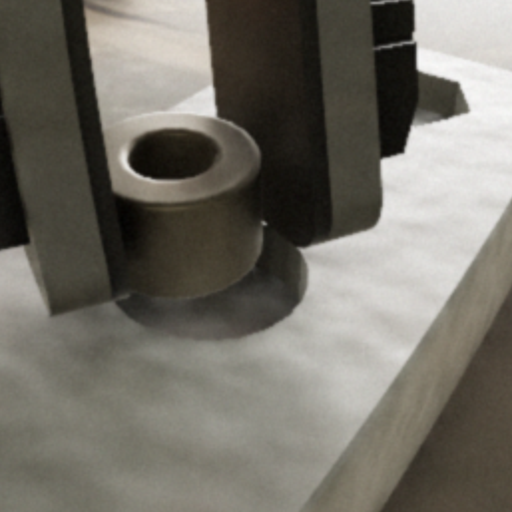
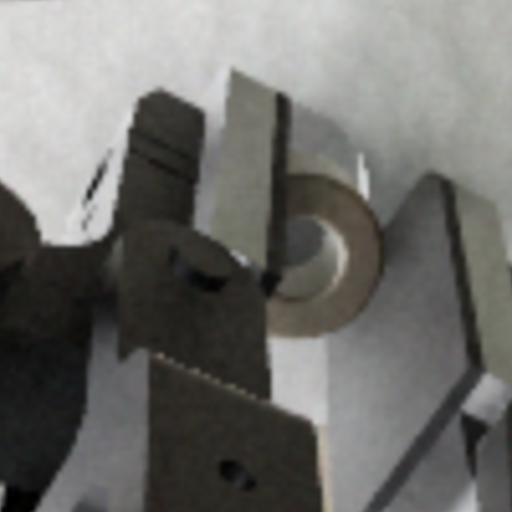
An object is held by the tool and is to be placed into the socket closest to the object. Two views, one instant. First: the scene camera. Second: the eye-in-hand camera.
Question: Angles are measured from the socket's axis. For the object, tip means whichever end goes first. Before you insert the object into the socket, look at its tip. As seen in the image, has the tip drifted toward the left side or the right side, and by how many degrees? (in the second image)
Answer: The left side, 2 degrees

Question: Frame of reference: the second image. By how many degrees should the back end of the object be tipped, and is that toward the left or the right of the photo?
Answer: 2°, toward the left.

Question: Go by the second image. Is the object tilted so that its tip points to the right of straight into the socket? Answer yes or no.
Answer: no

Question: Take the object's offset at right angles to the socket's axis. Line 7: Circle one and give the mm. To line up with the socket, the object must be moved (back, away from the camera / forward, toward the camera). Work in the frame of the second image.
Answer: Forward, toward the camera, 2.9 mm

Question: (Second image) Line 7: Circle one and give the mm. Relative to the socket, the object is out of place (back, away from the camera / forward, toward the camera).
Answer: Back, away from the camera, 2.9 mm

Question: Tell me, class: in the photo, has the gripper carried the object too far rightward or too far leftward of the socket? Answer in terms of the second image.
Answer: It has carried it too far rightward.

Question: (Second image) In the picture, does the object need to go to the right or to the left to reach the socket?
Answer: It needs to go to the left.
